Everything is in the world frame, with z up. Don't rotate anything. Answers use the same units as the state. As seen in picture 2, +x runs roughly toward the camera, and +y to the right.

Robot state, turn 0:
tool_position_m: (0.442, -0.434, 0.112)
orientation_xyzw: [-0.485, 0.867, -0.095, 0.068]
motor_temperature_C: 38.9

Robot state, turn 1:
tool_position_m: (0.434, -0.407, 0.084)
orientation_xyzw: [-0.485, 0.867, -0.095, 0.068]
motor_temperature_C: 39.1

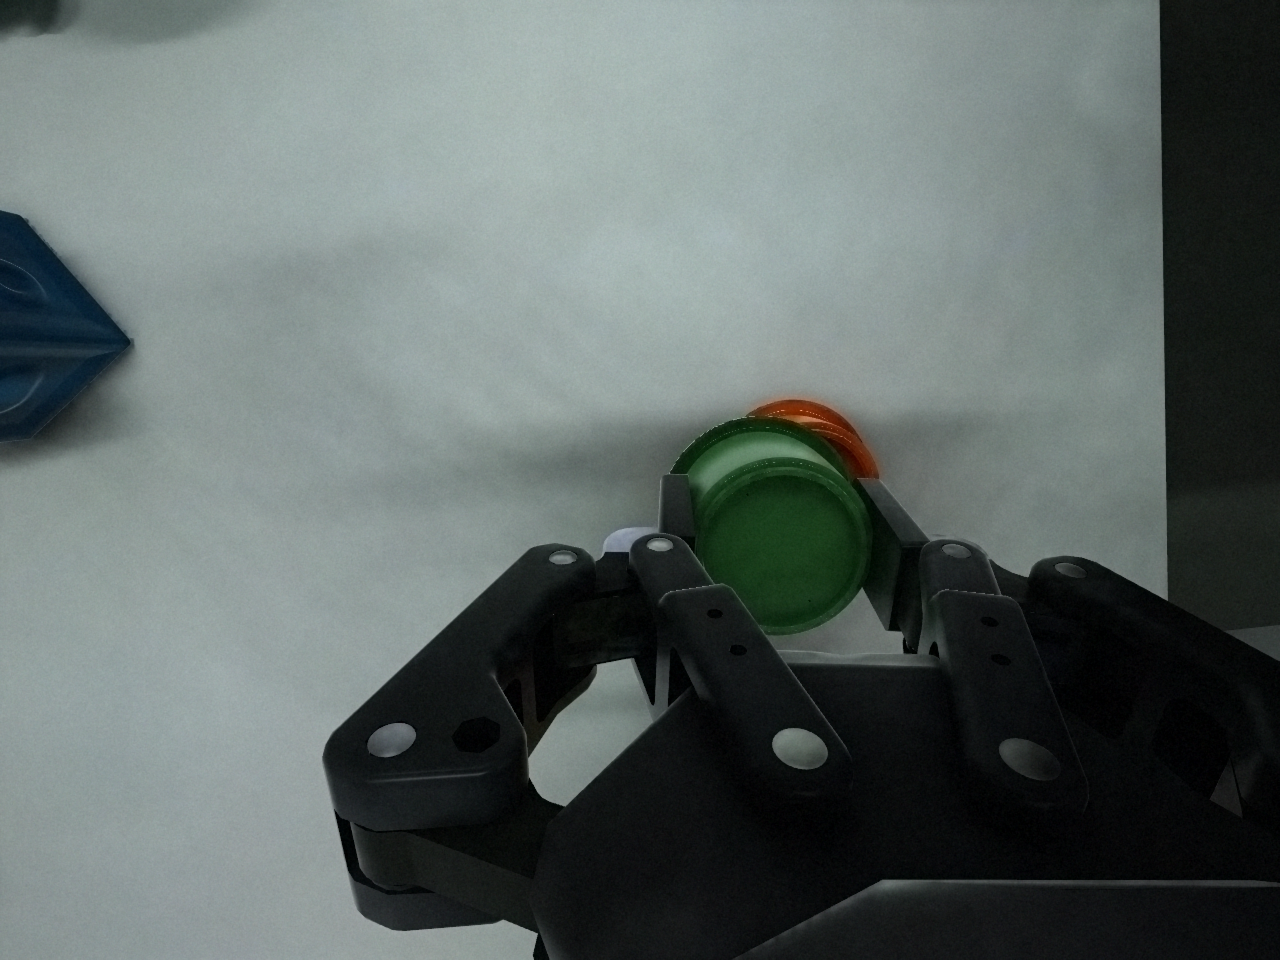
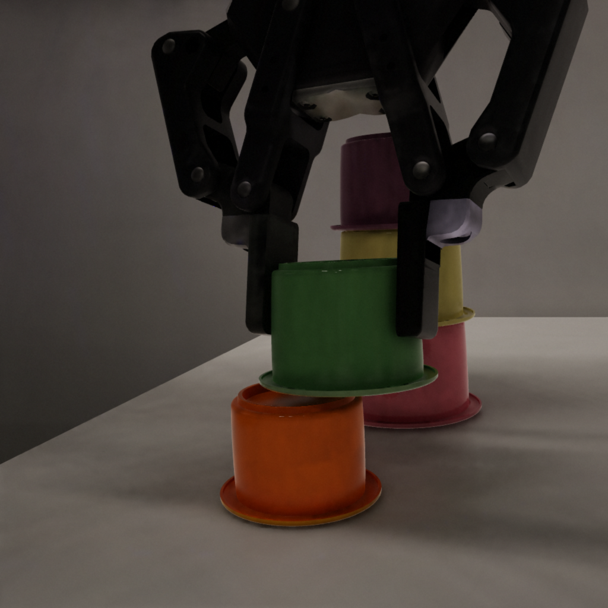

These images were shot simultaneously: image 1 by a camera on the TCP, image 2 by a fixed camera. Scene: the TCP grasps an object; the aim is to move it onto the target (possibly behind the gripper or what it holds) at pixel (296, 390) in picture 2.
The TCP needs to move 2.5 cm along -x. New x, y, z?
(0.409, -0.407, 0.084)
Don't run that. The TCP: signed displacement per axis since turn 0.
(-0.008, 0.027, -0.028)
